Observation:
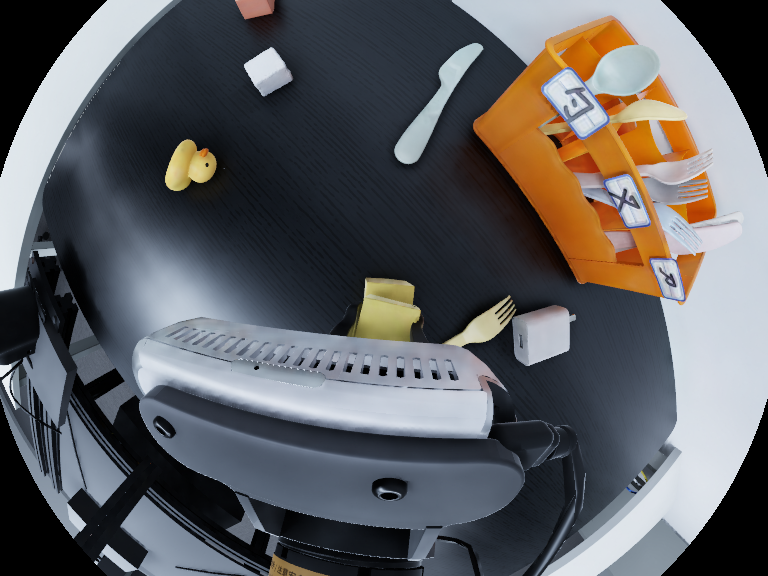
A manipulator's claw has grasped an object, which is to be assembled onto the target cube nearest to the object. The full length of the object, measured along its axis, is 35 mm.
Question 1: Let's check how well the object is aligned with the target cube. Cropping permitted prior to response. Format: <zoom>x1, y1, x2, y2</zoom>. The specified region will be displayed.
<zoom>330, 250, 450, 370</zoom>
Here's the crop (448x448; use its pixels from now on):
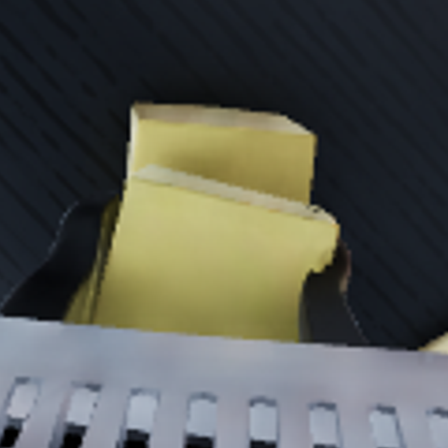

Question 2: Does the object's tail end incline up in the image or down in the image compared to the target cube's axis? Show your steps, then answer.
Leading end at (215, 272)
30 mm back along its center line: (212, 302)
If it were straight, that would be at (229, 321)
The difference has a component of 19.0 px up in the image
At about 6.05 px/mm, that's 19.0 / 6.05 = 3.1 mm
Its tail end leans asin(3.1 / 30) = 6° that way, so its leading end points down in the image
=> up

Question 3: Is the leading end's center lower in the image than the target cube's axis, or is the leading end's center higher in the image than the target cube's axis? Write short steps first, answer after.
Leading end at (215, 272), target cube at (218, 216)
Gap along the axis ≈ 4.7 mm
Pushed straight on, it lands at (213, 265)
Its miss has a component of 49.7 px down in the image
Scale that way ≈ 5.13 px/mm
Offset = 49.7 / 5.13 = 9.7 mm
=> lower

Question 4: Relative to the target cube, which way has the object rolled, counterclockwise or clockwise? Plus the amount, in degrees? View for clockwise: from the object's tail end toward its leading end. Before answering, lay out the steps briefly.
Across its leading end, its midline runs from (126, 249) to (304, 294)
Matched to the target cube, that would run from (124, 262) to (307, 281)
So it's rolled about 8° clockwise
=> 8° clockwise

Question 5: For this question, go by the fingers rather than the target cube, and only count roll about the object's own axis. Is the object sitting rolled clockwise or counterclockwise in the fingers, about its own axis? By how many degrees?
9° clockwise
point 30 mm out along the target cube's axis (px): (232, 254)
